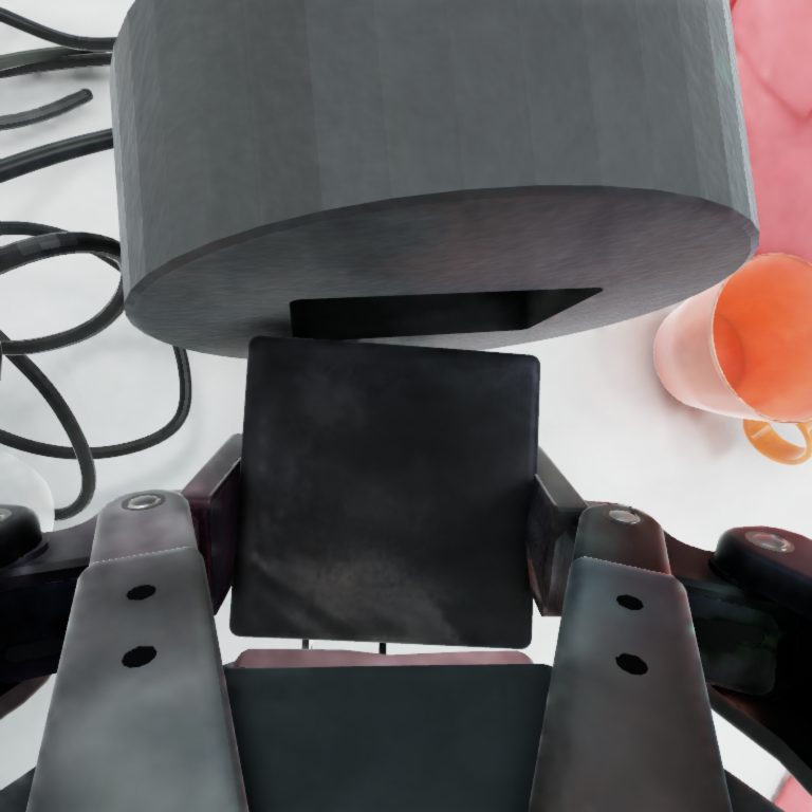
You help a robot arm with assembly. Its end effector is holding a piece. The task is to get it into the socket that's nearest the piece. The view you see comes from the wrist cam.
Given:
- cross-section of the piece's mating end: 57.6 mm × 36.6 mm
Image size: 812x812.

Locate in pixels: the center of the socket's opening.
(433, 318)

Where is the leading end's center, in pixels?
(395, 356)

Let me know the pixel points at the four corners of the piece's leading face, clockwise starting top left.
(248, 330), (544, 353), (501, 376), (282, 359)

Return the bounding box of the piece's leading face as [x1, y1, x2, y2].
[248, 330, 544, 376]

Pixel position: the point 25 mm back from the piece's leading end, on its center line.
(387, 468)

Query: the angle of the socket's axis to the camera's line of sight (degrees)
78

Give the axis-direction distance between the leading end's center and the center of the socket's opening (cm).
0.65

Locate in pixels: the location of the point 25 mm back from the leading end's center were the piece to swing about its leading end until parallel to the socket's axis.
(405, 468)

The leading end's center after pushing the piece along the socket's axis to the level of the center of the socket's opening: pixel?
(392, 328)

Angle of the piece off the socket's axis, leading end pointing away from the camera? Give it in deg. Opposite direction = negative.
1

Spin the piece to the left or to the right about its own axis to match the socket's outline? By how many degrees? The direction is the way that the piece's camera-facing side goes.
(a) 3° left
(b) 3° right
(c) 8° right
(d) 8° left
c

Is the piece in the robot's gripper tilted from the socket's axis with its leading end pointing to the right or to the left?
right

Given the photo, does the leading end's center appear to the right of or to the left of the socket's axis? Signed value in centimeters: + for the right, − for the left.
-0.91

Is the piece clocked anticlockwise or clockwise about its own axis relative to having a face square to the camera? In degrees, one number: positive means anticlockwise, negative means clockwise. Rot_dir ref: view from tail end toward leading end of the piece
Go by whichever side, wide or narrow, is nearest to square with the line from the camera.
-1

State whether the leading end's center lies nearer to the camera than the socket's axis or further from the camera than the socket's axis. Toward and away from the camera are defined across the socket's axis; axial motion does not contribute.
further

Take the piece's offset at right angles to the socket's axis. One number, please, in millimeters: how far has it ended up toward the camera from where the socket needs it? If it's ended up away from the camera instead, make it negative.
-6.5 mm
